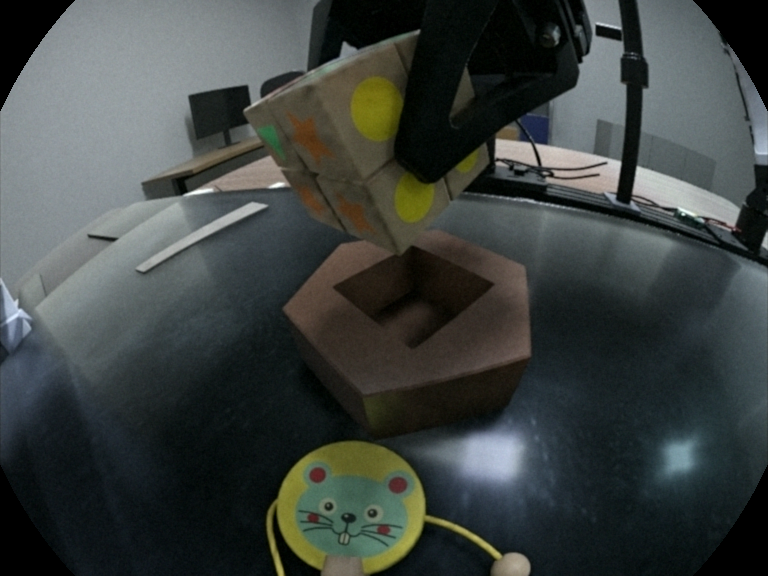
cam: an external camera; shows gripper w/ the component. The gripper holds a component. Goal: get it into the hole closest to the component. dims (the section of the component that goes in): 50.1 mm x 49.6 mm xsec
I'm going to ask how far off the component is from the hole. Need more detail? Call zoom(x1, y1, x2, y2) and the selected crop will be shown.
zoom(160, 0, 600, 440)
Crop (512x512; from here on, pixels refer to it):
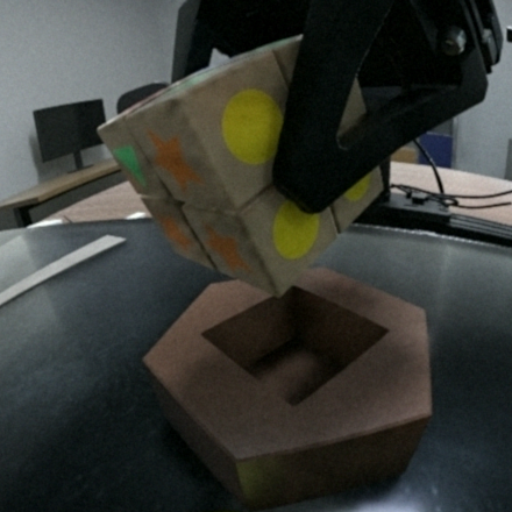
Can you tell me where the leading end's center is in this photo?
(275, 222)
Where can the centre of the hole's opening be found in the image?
(294, 332)
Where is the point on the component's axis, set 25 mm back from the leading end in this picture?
(244, 151)
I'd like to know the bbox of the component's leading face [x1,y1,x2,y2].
[177, 177, 385, 302]
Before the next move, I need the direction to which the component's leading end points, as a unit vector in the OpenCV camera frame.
[0.35, 0.60, 0.72]
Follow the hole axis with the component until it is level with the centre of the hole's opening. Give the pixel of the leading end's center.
(281, 335)
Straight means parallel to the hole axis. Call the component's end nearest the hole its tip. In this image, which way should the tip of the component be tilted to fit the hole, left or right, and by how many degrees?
Left, 16 degrees
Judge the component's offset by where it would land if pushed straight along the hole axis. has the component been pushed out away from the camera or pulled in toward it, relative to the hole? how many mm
pulled in toward the camera, 2 mm
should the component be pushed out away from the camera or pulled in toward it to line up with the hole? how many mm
pushed out away from the camera, 2 mm
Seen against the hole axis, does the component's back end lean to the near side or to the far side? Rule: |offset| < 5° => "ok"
near side
